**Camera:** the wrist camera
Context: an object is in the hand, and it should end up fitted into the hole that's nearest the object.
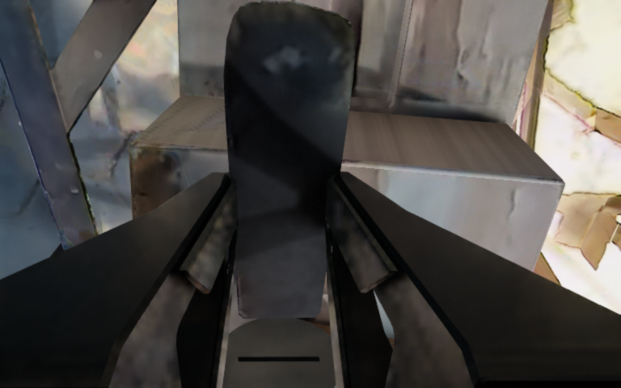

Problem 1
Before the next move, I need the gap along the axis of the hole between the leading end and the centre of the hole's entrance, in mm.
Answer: 19.3

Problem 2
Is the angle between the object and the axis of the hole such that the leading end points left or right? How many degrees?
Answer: 0 degrees

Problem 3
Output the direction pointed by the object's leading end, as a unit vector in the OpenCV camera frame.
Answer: [-0.06, 0.79, 0.62]

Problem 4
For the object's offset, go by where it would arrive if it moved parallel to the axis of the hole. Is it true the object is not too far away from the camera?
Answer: Yes

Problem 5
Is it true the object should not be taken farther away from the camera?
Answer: No

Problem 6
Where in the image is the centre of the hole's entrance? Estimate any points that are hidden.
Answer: (278, 359)

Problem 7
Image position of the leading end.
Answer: (279, 317)

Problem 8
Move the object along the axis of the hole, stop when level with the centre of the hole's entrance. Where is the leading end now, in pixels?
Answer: (277, 368)

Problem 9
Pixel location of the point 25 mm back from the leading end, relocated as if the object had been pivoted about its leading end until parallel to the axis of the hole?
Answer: (281, 240)

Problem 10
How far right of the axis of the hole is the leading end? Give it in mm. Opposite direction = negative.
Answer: -0.2

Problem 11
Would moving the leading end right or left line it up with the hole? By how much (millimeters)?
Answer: 0.2 mm right

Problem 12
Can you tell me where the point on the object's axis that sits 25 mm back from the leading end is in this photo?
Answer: (281, 252)

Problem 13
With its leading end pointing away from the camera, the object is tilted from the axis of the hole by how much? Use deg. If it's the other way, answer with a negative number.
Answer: 10

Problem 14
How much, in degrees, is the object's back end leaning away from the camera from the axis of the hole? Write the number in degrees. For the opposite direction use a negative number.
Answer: -10
